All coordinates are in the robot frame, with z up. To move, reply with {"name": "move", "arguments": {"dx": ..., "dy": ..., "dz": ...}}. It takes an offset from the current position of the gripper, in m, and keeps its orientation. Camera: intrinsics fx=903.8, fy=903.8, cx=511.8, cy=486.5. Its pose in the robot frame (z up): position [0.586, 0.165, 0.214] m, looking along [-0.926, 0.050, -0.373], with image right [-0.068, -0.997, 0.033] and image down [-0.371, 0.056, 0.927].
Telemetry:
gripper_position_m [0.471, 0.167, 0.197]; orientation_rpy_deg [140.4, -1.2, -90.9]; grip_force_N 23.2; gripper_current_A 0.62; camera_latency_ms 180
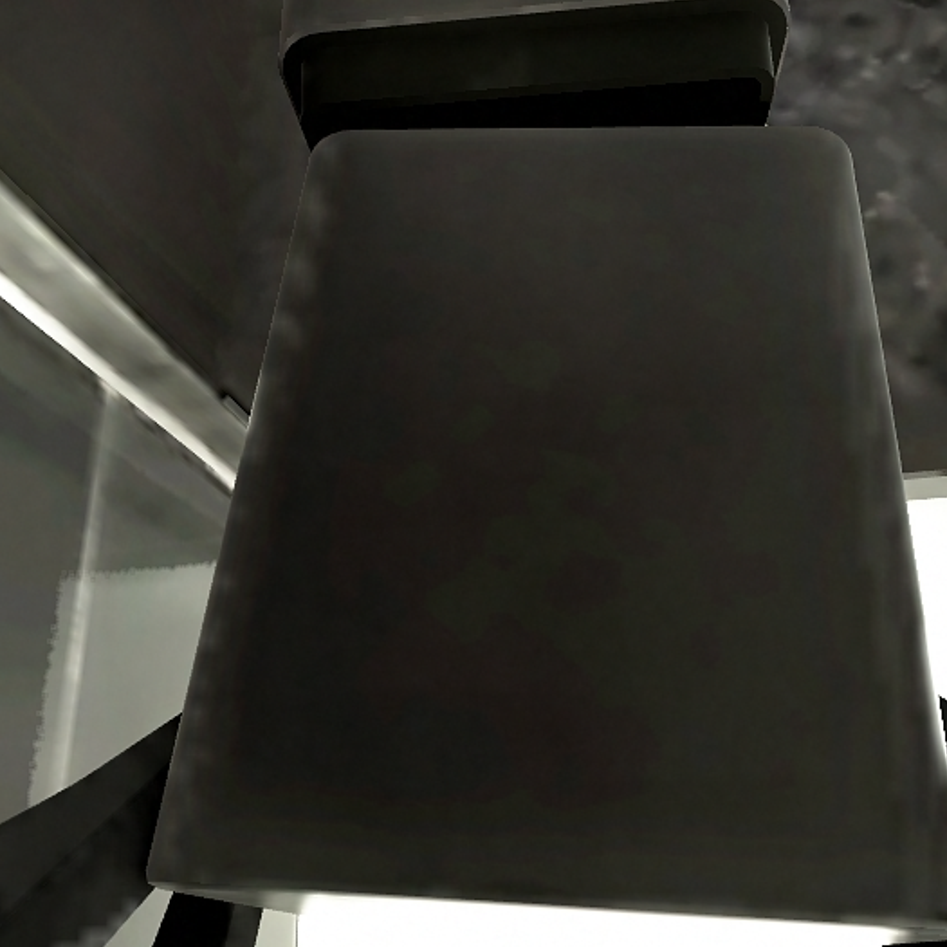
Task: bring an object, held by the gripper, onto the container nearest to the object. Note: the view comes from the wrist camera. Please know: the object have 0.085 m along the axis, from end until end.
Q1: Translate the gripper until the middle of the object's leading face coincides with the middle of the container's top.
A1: {"name": "move", "arguments": {"dx": 0.001, "dy": 0.004, "dz": -0.012}}
